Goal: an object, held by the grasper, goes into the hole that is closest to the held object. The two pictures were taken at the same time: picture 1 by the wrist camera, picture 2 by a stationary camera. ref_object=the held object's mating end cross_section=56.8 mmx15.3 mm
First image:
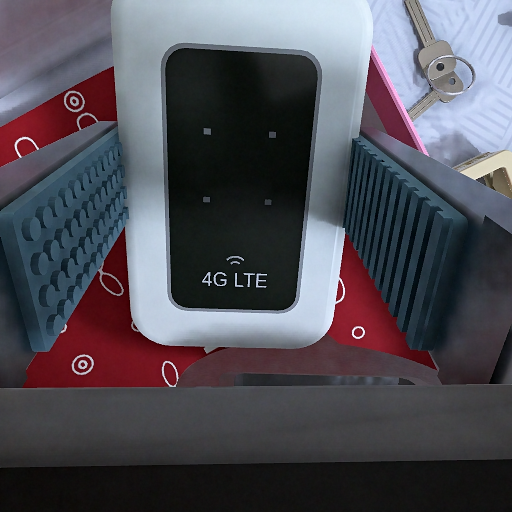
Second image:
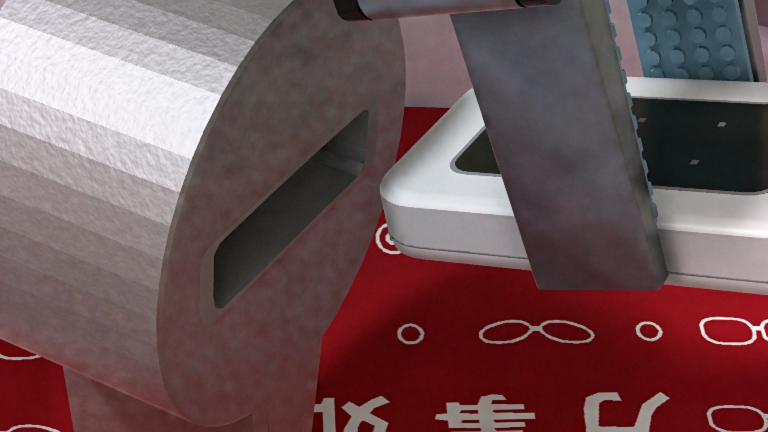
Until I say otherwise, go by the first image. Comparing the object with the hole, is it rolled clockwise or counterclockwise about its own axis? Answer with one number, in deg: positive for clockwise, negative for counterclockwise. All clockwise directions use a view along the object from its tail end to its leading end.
0.4
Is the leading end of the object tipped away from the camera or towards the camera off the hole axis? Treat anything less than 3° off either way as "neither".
away
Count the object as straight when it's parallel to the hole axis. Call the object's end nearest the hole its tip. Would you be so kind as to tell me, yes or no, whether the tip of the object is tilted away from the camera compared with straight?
Yes
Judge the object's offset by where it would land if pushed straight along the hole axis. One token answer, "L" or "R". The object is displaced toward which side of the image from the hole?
L
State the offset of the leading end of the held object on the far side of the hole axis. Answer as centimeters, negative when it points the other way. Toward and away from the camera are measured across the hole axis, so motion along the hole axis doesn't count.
-0.33
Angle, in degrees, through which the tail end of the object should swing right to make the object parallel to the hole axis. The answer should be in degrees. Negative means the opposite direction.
-1.5
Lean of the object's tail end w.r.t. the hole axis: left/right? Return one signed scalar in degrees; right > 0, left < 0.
1.5
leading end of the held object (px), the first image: [232, 337]
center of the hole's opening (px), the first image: [327, 385]
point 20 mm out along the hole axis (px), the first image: [332, 321]
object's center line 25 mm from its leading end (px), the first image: [235, 260]
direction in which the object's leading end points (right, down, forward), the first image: [-0.05, 0.93, 0.38]
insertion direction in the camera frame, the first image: [-0.05, 0.99, 0.10]
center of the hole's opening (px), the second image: [295, 205]
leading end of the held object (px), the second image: [430, 158]
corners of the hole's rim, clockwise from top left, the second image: [213, 247], [369, 103], [365, 168], [213, 317]
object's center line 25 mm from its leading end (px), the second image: [542, 166]
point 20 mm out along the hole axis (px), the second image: [385, 239]
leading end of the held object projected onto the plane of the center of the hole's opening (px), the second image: [369, 136]
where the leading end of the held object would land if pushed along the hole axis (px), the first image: [230, 382]
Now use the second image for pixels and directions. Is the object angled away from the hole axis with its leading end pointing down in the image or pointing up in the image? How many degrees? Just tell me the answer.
13.1° down
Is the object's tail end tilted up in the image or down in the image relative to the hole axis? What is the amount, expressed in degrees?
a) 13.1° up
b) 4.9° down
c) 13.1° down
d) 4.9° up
a
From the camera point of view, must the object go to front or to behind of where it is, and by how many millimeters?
To front, 23.9 mm
